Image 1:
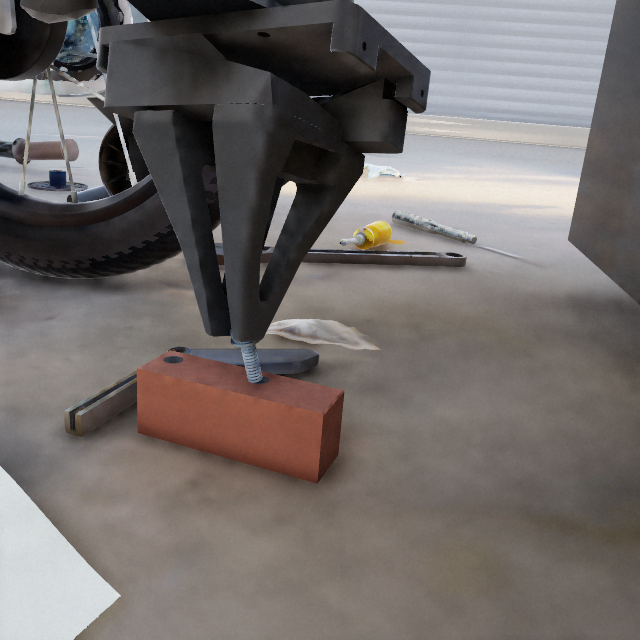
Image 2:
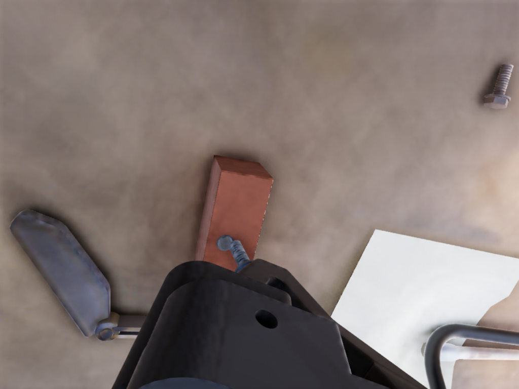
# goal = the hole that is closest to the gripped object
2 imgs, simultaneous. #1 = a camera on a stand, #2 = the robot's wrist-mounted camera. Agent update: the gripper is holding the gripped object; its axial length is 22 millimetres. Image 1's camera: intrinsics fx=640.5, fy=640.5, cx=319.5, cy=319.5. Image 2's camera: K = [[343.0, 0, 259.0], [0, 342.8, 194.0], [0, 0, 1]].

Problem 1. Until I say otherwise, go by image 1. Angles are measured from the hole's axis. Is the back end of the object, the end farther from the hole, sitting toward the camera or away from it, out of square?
Toward the camera
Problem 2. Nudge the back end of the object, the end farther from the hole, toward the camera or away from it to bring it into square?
Away from it
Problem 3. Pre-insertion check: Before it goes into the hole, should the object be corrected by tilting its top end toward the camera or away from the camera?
Its top end should be tilted 6° away from the camera.
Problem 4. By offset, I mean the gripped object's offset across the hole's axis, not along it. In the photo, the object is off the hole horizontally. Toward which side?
The left side
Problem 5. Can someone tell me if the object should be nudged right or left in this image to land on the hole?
It should be nudged right.
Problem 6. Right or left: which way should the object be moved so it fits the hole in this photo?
right
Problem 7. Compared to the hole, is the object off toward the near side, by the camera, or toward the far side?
Toward the near side, 3.8 mm.
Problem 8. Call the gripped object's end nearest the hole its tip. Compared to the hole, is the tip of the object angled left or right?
Right.
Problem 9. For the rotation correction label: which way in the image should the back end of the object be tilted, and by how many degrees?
Right, 13°
